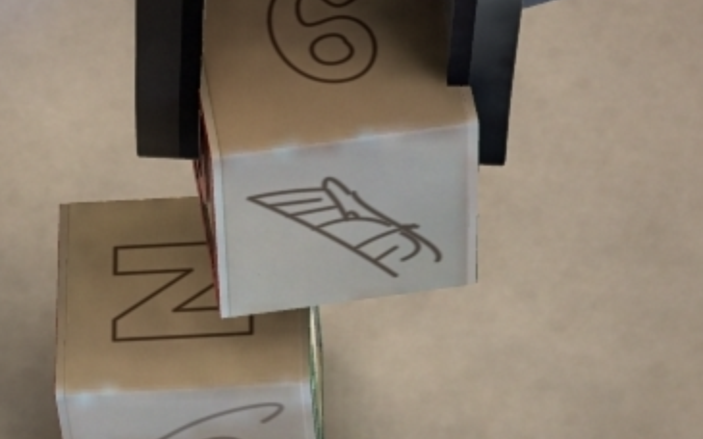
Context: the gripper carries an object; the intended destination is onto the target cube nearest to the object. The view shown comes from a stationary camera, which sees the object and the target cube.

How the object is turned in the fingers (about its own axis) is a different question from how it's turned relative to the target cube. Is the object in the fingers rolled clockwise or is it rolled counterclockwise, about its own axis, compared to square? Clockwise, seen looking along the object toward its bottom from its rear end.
counterclockwise
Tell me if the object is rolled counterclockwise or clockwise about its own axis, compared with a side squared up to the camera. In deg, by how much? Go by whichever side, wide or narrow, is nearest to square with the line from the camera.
8° counterclockwise
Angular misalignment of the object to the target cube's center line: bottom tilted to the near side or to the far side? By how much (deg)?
2° to the far side
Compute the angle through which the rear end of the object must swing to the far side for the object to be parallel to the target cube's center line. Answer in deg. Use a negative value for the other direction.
2
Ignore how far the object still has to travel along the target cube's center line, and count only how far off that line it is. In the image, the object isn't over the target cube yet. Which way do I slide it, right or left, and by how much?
Left, 18 mm
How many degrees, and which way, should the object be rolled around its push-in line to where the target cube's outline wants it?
8° clockwise.
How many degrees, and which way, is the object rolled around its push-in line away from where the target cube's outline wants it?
8° counterclockwise.
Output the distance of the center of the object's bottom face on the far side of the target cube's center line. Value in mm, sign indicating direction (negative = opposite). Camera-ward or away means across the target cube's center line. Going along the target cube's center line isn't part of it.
3
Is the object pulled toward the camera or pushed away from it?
pushed
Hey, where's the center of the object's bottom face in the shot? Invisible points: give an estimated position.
(328, 203)
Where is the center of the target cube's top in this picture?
(182, 289)
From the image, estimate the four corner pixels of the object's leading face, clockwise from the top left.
(185, 123), (433, 90), (476, 287), (220, 321)
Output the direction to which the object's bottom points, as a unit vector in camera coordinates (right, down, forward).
[0.03, 0.58, 0.81]
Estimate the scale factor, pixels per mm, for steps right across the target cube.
8.5
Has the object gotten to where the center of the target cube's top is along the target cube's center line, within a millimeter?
no
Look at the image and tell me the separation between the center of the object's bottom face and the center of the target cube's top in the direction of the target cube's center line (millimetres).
9
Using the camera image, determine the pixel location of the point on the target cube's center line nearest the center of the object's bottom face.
(176, 241)
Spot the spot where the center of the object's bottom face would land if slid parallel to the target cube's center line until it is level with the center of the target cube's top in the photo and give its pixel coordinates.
(333, 252)
